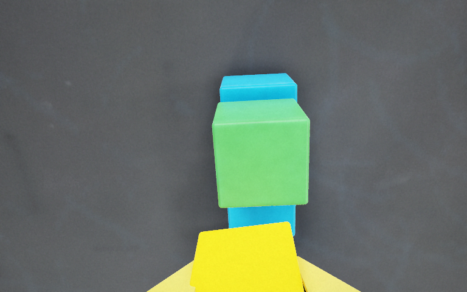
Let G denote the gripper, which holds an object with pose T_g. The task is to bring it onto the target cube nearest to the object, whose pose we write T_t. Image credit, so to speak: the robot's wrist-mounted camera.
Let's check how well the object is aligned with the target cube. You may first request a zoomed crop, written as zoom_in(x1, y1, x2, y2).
zoom_in(160, 122, 330, 292)
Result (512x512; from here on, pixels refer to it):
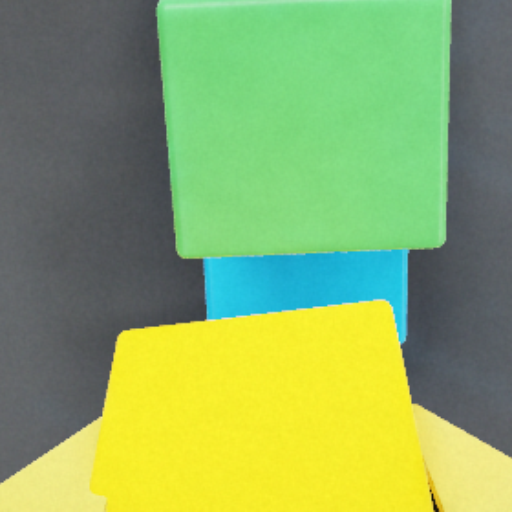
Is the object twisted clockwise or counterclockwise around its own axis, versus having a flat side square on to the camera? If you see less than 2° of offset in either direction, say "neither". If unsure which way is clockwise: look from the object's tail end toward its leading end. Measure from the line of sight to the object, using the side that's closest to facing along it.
counterclockwise
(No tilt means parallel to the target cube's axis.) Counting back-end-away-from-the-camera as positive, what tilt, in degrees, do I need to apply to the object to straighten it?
-3 degrees
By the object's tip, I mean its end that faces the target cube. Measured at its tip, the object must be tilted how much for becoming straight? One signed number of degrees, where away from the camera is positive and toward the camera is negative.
+3°
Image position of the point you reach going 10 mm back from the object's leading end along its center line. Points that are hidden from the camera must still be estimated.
(273, 486)
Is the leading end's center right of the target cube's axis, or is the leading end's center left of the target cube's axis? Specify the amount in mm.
6.0 mm left
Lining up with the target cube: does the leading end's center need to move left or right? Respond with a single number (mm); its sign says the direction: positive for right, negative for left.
6.0
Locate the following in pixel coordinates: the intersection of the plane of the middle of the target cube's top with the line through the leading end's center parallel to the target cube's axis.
(264, 261)
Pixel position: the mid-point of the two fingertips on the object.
(275, 494)
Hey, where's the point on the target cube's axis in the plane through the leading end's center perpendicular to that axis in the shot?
(325, 419)
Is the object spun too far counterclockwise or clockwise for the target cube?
Counterclockwise
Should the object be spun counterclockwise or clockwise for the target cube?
Clockwise
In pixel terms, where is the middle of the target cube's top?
(306, 263)
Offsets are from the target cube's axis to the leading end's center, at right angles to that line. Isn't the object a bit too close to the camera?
Yes
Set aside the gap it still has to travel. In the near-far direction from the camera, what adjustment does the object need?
Move it farther from the camera.
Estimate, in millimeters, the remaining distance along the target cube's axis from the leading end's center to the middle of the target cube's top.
33.6 mm
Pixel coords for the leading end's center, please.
(272, 417)
